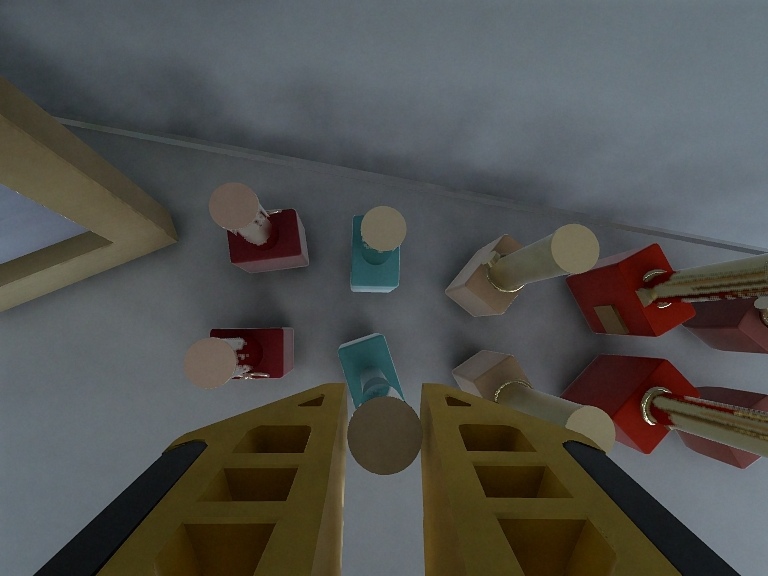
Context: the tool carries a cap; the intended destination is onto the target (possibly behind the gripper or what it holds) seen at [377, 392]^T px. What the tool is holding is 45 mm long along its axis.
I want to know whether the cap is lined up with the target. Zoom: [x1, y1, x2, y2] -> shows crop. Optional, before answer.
[340, 330, 450, 440]
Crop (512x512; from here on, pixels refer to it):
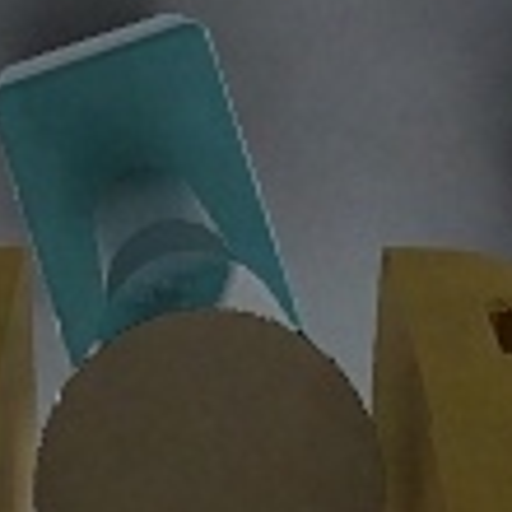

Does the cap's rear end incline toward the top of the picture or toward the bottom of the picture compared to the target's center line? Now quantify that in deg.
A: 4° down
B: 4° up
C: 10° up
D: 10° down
B

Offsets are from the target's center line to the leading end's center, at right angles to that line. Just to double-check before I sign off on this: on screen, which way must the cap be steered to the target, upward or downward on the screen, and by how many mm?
Upward, 3 mm

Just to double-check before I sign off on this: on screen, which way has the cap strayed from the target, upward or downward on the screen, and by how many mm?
Downward, 3 mm

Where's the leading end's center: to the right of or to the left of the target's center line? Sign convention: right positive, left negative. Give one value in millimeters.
1
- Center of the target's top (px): (174,288)
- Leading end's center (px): (192,347)
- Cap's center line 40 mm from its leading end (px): (206,466)
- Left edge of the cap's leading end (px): (97,348)
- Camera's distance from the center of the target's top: 12.8 cm
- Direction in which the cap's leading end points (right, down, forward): [-0.02, 0.16, 0.99]
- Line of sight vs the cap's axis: 7°

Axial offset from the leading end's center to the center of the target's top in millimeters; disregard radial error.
Hard to tell when looking along the axis: roughly 0 to 10 mm. A side view would help.
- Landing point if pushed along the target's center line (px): (189,338)
